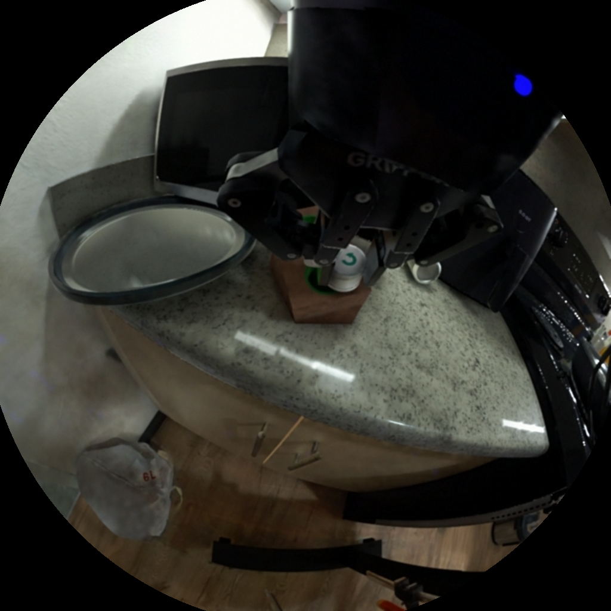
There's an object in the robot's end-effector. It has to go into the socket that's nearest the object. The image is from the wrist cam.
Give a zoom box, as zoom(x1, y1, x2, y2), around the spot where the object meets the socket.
zoom(270, 210, 390, 330)
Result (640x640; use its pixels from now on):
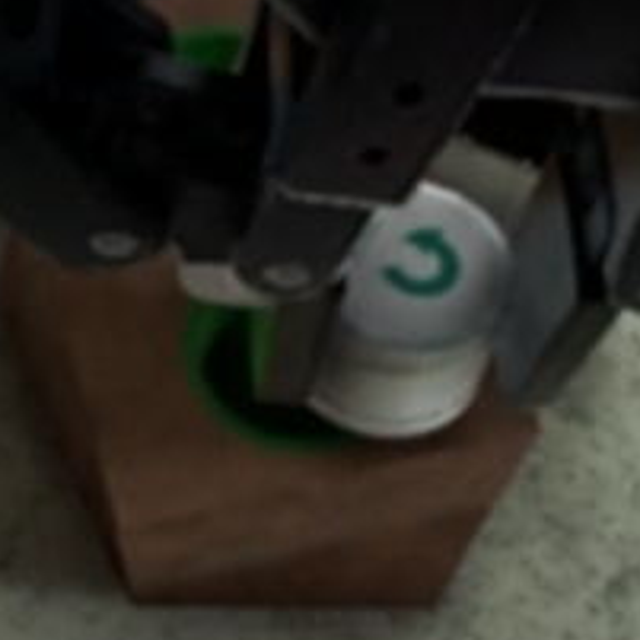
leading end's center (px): (381, 348)
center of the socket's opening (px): (301, 345)
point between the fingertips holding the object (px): (400, 343)
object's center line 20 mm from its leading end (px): (404, 270)
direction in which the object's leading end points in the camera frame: [-0.02, 0.41, 0.91]
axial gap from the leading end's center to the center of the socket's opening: 7 mm
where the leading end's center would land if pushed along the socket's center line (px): (376, 369)
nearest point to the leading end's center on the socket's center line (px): (303, 324)
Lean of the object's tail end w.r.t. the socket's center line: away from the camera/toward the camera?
away
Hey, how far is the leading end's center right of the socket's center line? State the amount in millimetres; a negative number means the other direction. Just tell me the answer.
+12
